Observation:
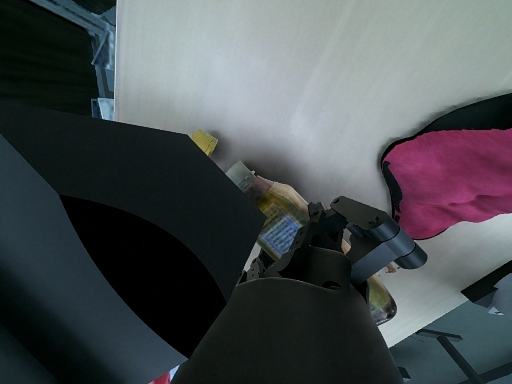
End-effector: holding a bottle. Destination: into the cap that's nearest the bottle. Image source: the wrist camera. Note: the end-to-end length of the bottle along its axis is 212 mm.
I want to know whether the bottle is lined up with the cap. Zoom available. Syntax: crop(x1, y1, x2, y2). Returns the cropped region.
crop(190, 130, 310, 250)
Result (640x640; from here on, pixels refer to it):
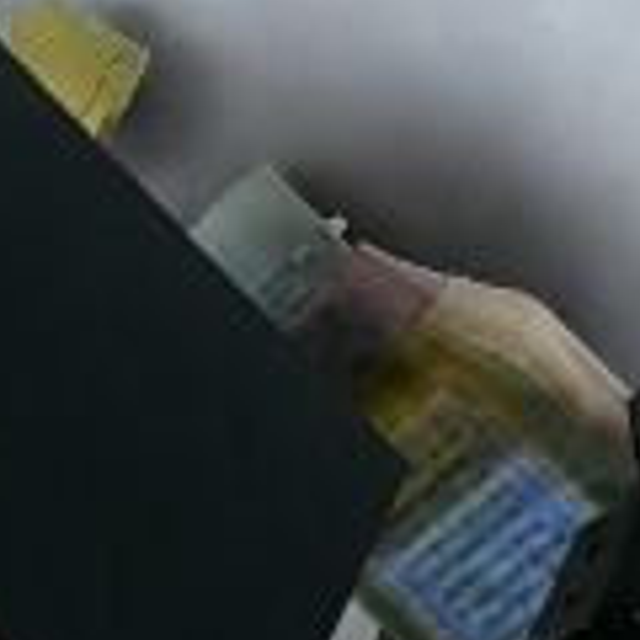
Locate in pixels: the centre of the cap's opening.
[107, 124]
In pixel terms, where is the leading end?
[223, 209]
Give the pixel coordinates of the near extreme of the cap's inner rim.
[102, 121]
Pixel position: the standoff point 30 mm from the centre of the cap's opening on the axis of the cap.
[247, 209]
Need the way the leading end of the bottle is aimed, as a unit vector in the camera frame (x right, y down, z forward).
[-0.70, -0.71, -0.01]
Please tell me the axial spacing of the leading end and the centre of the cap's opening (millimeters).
26.8
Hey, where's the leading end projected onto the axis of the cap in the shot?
[233, 201]
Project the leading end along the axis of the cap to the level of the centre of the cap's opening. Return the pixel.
[104, 137]
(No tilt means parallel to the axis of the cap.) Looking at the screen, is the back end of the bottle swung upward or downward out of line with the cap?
downward
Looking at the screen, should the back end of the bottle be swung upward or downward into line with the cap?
upward
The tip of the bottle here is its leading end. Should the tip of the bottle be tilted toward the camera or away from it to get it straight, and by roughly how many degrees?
Toward the camera, 16°
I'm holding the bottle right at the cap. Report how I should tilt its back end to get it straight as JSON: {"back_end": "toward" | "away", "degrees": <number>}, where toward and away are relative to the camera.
{"back_end": "away", "degrees": 16}
